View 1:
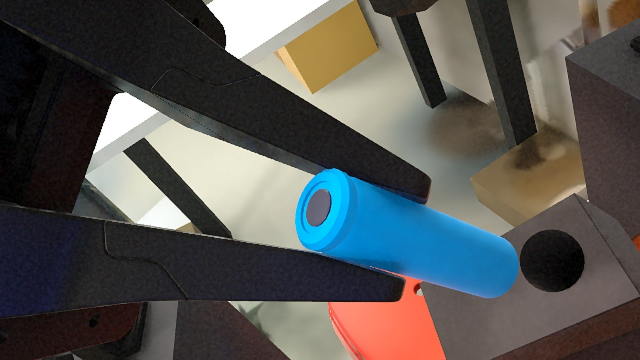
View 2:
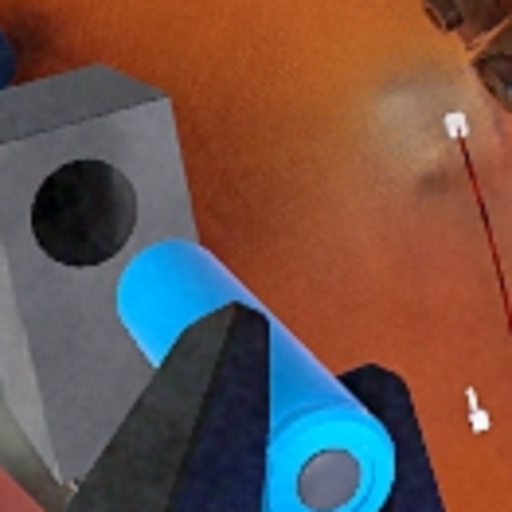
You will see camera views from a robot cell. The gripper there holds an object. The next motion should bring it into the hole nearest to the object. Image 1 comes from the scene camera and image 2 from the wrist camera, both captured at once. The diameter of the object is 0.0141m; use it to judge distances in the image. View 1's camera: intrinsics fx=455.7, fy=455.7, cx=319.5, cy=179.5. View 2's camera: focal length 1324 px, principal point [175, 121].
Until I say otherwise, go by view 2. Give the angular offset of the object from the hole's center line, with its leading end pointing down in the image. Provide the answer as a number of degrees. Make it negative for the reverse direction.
-3.3
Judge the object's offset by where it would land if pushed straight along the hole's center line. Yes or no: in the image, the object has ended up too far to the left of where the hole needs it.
No
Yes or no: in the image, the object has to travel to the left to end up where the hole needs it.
Yes
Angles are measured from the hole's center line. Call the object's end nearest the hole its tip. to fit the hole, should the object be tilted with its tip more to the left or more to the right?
left
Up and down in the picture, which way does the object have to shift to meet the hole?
Up
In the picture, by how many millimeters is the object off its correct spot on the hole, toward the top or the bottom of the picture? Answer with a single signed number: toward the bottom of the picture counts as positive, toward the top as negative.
+4.9 mm
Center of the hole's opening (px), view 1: [550, 260]
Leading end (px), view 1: [491, 266]
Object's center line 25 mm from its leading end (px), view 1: [417, 241]
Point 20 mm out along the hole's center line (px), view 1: [512, 245]
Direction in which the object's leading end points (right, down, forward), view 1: [0.78, 0.30, 0.54]
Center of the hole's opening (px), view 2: [85, 213]
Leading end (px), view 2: [168, 290]
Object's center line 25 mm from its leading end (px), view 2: [236, 371]
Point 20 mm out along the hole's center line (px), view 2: [132, 251]
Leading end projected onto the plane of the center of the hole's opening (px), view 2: [112, 243]
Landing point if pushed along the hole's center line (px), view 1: [536, 280]
